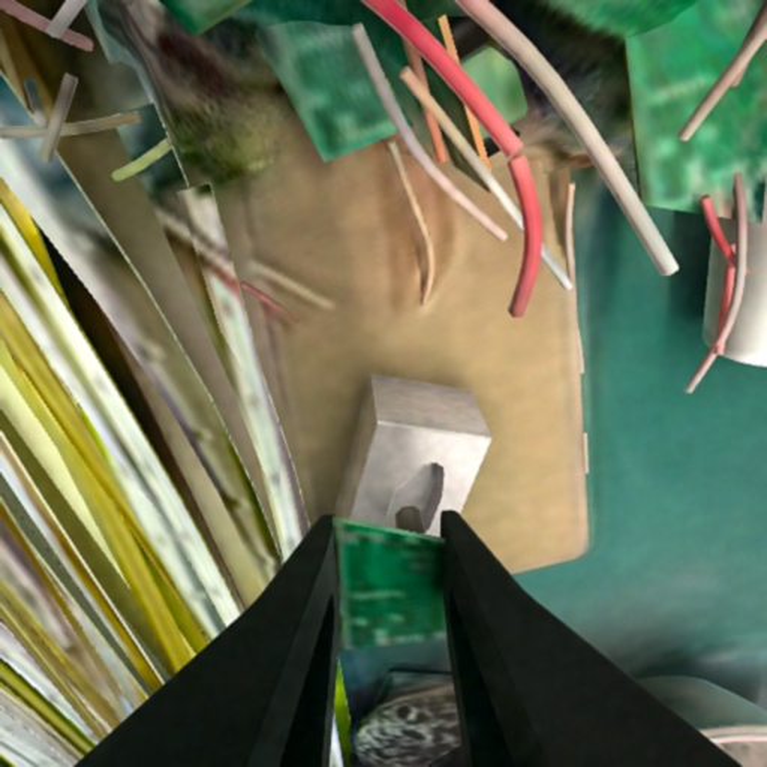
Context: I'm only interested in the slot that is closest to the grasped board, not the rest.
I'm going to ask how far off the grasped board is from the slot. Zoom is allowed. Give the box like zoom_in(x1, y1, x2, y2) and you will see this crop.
zoom_in(220, 430, 460, 670)
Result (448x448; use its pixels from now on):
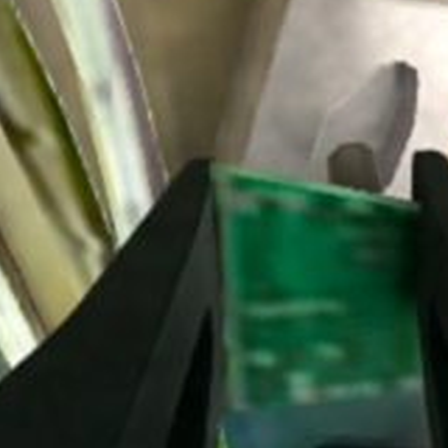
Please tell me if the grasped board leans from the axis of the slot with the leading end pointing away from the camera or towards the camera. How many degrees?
away, 1 degree
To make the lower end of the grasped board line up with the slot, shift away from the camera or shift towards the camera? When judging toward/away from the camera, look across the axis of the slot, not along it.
away
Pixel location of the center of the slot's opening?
(358, 151)
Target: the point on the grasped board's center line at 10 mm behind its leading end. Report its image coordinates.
(323, 298)
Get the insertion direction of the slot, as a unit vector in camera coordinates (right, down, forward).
[-0.09, -0.51, 0.85]
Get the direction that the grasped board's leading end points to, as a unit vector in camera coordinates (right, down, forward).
[-0.08, -0.50, 0.86]
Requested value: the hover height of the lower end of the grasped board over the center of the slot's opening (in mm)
13.8 mm
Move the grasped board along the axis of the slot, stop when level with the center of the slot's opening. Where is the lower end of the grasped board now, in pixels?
(305, 143)
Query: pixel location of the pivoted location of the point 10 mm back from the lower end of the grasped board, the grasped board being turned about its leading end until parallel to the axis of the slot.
(324, 299)
